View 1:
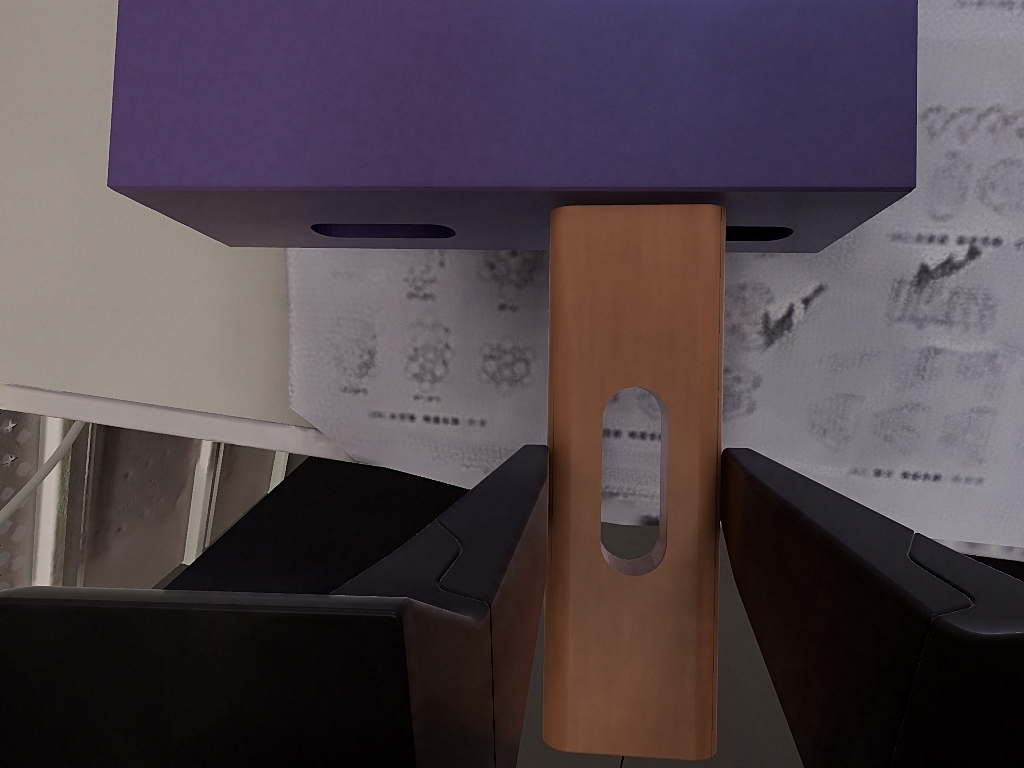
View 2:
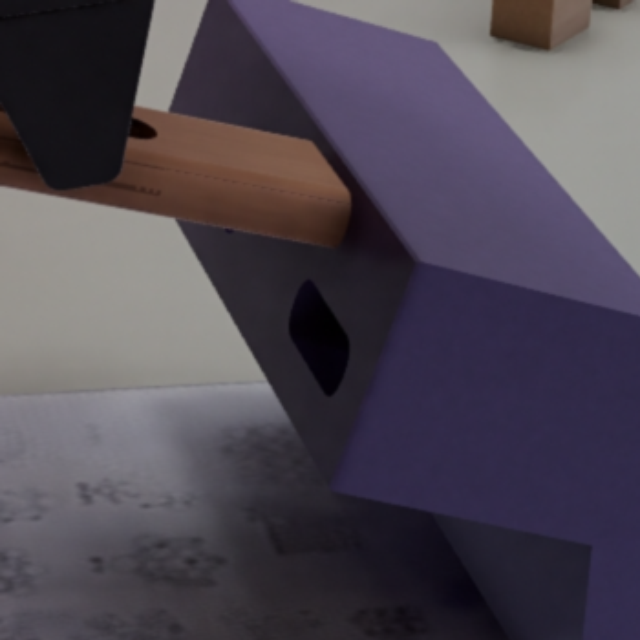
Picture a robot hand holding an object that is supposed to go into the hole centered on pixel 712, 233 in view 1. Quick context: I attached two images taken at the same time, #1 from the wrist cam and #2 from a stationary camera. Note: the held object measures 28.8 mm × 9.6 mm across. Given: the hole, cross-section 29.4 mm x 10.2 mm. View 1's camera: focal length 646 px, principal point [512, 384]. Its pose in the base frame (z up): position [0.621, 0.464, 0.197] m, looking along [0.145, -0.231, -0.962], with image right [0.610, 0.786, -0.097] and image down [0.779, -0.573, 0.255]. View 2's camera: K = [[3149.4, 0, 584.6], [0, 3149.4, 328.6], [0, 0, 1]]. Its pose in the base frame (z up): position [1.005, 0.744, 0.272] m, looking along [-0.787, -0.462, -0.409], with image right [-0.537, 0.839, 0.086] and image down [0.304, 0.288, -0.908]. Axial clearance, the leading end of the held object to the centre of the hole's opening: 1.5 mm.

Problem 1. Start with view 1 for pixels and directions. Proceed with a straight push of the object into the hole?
Not yet. Tilt the object's tail end 3.1° toward the viewer, pivoting on its leading end. Shift the object 13 mm to the right and 20 mm away from the viewer. Then slide it straight in.

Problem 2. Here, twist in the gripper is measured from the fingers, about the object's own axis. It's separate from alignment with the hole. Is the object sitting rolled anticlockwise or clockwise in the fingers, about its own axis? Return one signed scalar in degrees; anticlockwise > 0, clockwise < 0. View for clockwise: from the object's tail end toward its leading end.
1.8
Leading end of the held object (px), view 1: [636, 212]
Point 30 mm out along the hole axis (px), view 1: [708, 389]
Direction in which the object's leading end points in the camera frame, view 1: [0.01, -1.00, -0.01]
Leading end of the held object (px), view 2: [321, 193]
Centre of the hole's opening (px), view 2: [318, 336]
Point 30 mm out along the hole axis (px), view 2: [139, 295]
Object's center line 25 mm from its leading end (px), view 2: [173, 164]
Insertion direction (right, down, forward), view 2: [0.87, 0.21, 0.44]
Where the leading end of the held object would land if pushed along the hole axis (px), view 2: [330, 195]
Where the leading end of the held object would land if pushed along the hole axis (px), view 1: [636, 203]
